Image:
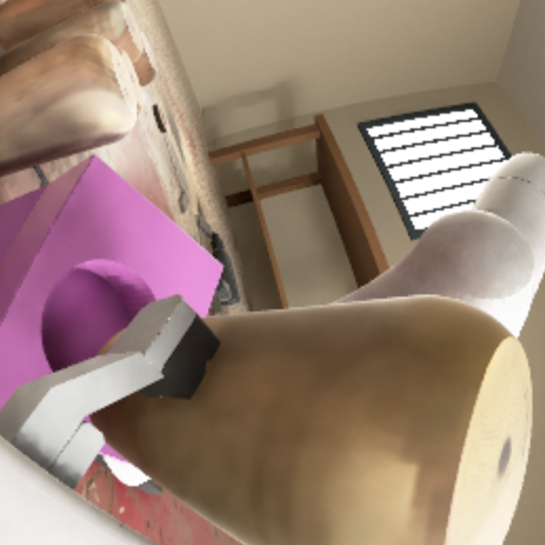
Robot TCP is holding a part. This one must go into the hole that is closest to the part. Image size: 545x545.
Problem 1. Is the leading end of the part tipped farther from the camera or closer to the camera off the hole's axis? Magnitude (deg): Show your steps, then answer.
If it were straight, the part would be seen about 38° from end-on
It's seen about 28° from end-on
Its rear end leans 38 - 28 = 10° closer to the camera, so its leading end points farther from the camera
Answer: 10 deg farther

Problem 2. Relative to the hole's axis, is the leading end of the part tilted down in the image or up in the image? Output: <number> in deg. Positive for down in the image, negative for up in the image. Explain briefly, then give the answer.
Leading end at (151, 391)
50 mm back along its center line: (227, 413)
If it were straight, that would be at (249, 405)
The difference has a component of 6.7 px down in the image
At about 3.18 px/mm, that's 6.7 / 3.18 = 2.1 mm
Its rear end leans asin(2.1 / 50) = 2° that way, so its leading end points up in the image
Answer: -2

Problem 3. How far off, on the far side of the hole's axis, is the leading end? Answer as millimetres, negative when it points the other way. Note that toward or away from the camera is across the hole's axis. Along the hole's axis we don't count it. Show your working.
Leading end at (151, 391), hole at (107, 331)
Gap along the axis ≈ 25.0 mm
Pushed straight in, it lands at (117, 385)
Its miss has a component of 14.9 px farther from the camera
Scale that way ≈ 1.9 px/mm
Offset = 14.9 / 1.9 = 7.8 mm
Answer: 7.8
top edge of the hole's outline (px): (114, 260)
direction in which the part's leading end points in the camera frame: [-0.57, 0.05, 0.82]
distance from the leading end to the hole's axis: 25.1 mm
